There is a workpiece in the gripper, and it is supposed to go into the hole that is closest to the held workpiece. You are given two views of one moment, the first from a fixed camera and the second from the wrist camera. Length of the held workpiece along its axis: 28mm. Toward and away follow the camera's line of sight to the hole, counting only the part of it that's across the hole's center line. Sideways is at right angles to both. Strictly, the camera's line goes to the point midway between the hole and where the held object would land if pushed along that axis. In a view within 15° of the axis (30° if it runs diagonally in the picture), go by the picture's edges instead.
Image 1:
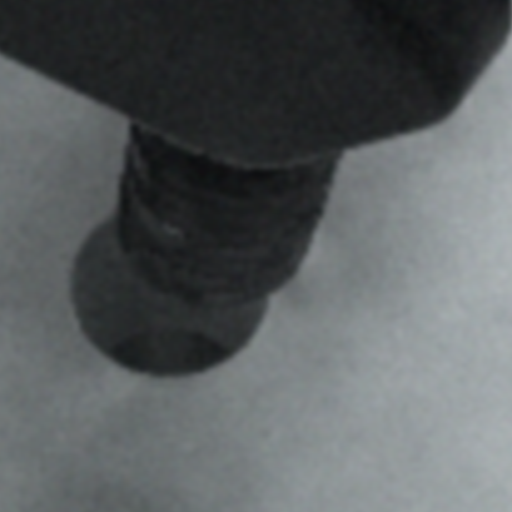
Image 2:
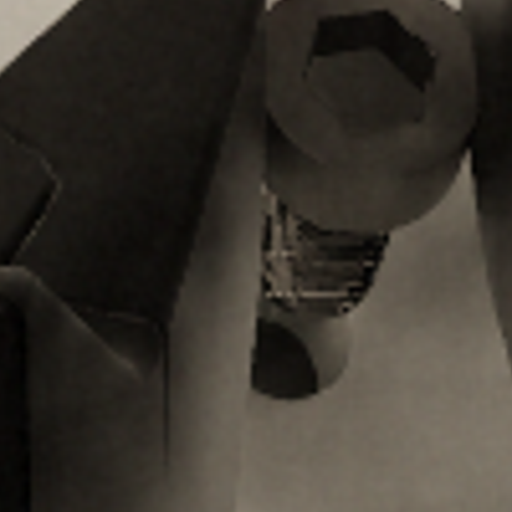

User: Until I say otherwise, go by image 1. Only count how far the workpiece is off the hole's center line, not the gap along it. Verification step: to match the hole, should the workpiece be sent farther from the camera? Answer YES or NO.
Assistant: YES
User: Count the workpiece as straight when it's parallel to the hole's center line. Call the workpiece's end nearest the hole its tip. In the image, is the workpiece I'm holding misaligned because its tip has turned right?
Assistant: No
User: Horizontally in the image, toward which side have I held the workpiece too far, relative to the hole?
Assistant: The right.
